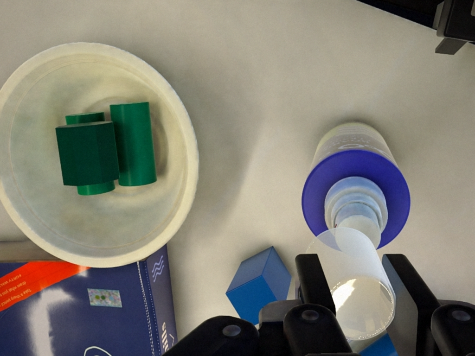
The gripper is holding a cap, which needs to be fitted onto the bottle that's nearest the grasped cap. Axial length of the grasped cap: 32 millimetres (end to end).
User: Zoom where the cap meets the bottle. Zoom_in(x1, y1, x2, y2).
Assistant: zoom_in(260, 200, 390, 330)
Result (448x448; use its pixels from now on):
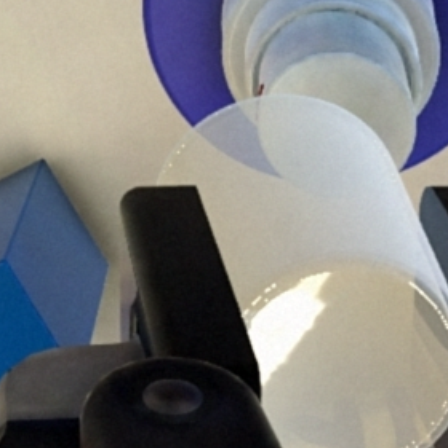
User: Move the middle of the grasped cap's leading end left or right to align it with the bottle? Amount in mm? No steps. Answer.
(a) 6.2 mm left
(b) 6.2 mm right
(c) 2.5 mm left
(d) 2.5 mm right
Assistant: b
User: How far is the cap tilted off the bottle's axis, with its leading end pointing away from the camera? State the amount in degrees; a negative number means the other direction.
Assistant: -5.3
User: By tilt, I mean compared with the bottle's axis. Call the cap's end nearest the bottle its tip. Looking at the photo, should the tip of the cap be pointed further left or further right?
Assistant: It should be pointed further right.
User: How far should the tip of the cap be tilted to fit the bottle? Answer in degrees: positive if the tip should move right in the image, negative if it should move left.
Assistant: +10.4°
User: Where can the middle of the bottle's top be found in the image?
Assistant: (336, 127)
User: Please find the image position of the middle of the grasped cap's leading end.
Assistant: (276, 208)
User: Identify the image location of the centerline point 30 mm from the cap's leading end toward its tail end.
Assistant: (338, 365)
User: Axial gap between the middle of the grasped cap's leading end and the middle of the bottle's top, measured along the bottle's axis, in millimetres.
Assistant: 24.7 mm
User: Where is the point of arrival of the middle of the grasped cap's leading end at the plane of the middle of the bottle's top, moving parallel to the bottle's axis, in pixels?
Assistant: (279, 130)
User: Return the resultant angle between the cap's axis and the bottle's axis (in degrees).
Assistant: 11.6°
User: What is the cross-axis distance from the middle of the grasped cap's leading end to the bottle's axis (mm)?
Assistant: 6.3 mm
